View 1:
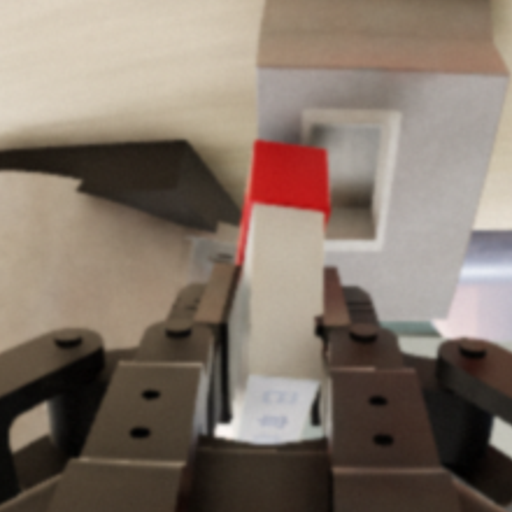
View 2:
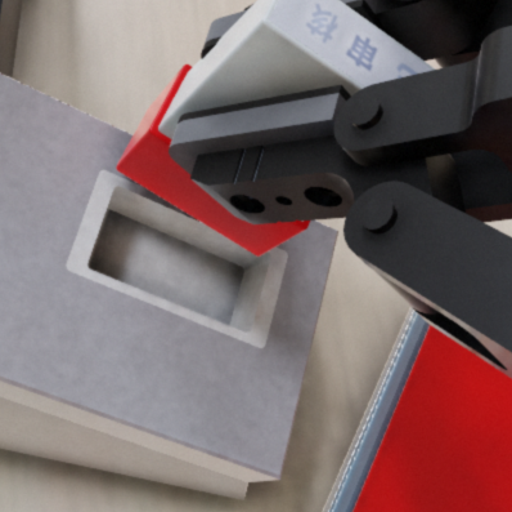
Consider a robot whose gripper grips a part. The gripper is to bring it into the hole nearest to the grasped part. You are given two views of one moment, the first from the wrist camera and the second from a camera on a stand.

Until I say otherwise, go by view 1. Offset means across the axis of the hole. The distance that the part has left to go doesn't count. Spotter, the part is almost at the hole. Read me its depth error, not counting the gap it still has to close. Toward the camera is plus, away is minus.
-1 mm
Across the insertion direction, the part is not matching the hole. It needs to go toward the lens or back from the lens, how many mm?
Toward the lens, 1 mm.
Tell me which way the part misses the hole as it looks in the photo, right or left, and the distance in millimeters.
Left, 18 millimeters
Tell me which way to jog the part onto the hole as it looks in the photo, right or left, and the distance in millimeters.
Right, 18 millimeters
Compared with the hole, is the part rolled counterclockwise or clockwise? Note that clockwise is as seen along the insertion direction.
clockwise
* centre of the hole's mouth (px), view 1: x=346, y=186
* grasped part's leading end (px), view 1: x=279, y=201
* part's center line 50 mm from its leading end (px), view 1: x=274, y=360
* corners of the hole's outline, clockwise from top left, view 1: x=310, y=122, x=391, y=124, x=376, y=240, x=305, y=239
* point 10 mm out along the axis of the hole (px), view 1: x=348, y=211
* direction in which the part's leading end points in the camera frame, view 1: [0.01, -0.68, 0.73]
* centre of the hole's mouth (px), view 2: x=183, y=260
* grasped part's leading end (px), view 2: x=204, y=182
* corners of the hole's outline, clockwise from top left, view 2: x=115, y=184, x=271, y=253, x=250, y=334, x=86, y=267
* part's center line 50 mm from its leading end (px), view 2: x=314, y=88
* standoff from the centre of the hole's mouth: 4 mm
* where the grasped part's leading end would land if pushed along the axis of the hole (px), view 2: x=197, y=188
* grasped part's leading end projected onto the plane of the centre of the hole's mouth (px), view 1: x=279, y=190
